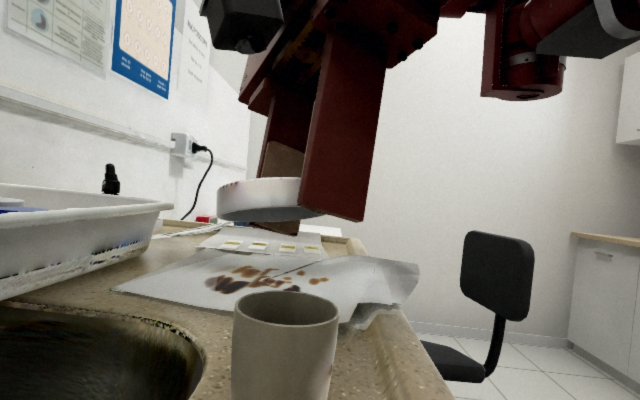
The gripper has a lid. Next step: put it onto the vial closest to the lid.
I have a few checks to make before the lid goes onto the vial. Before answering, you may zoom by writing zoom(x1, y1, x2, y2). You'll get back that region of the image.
zoom(120, 150, 370, 400)
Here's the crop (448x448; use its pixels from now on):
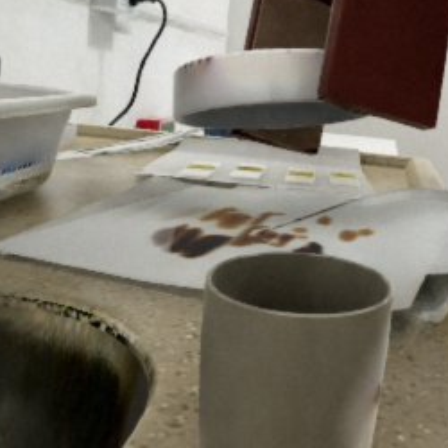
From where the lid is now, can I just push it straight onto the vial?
Not yet. Tilt the lid's top 8 degrees to the right and 12 degrees toward the viewer, pivoting on its bottom. Shift the lid 7.9 mm to the right and 2.5 mm toward the viewer. Then slide it straight on.
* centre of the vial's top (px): [301, 278]
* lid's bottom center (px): [278, 117]
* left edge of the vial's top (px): [206, 272]
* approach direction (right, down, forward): [-0.10, 1.00, 0.02]
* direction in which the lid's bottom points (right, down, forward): [0.06, 0.98, -0.17]
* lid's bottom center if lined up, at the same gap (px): [316, 121]
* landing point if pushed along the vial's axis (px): [263, 272]
